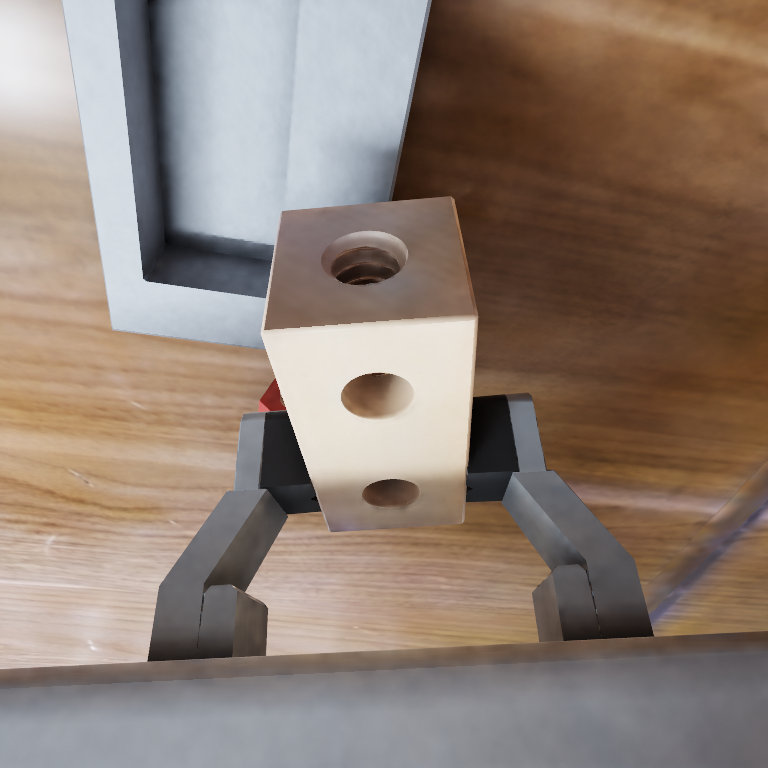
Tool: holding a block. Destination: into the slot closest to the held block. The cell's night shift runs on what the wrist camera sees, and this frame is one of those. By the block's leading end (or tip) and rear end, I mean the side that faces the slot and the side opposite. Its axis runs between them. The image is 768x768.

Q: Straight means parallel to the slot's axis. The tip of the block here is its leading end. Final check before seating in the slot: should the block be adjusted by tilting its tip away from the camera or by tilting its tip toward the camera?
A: It should be adjusted by tilting its tip 9° away from the camera.

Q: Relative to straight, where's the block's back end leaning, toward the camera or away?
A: It's leaning away from the camera.

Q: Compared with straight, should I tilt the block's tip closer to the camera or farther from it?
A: Farther from the camera.

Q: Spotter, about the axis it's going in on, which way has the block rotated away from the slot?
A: Counterclockwise

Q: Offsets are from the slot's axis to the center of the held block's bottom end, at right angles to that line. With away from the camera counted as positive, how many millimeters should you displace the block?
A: -20.7 mm

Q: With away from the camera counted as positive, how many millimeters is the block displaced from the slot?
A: 20.7 mm

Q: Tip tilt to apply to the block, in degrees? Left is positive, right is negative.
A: -3°

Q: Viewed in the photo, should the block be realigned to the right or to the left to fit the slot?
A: Left

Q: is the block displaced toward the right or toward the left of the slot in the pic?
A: toward the right
